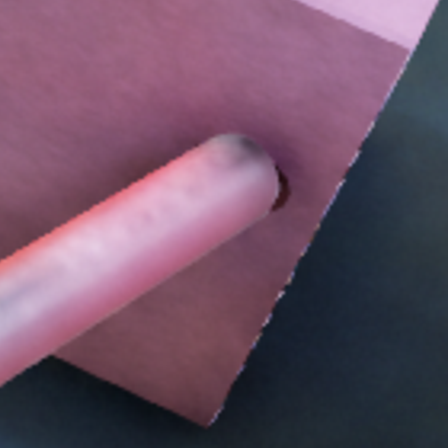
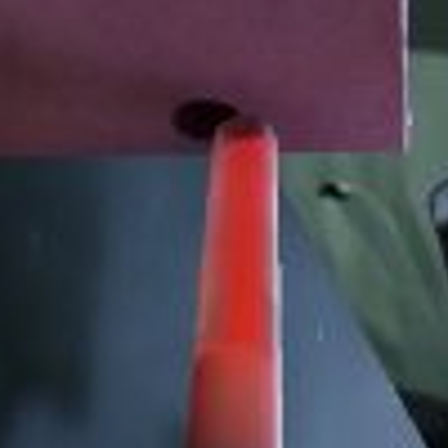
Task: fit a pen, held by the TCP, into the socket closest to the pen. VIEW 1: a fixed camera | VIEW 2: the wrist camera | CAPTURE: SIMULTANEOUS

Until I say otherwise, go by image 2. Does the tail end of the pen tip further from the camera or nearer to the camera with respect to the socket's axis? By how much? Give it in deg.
27 deg nearer
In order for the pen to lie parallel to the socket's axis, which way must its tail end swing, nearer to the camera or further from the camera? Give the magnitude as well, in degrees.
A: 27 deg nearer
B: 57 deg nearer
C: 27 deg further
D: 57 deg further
C
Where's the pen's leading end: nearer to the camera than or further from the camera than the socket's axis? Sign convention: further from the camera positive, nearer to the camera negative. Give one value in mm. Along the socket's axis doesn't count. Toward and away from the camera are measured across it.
0.3
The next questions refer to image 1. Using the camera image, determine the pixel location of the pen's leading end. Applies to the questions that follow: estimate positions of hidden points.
(255,166)
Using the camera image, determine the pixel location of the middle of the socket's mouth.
(238,177)
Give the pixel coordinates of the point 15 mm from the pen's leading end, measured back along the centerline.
(121,248)
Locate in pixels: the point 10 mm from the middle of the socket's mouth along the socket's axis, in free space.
(193,266)
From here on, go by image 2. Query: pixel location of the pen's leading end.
(245,134)
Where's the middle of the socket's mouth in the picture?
(207,121)
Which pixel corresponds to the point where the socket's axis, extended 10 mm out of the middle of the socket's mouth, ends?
(202,188)
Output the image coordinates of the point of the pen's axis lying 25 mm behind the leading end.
(240,245)
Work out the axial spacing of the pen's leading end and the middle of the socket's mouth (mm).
1.5
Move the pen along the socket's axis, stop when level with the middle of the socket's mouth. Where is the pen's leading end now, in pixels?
(245,124)
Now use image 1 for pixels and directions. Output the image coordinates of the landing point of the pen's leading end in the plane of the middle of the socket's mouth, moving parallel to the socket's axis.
(262,152)
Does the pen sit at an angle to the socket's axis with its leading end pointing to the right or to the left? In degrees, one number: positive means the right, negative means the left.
27
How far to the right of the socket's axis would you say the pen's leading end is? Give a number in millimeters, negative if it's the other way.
0.9
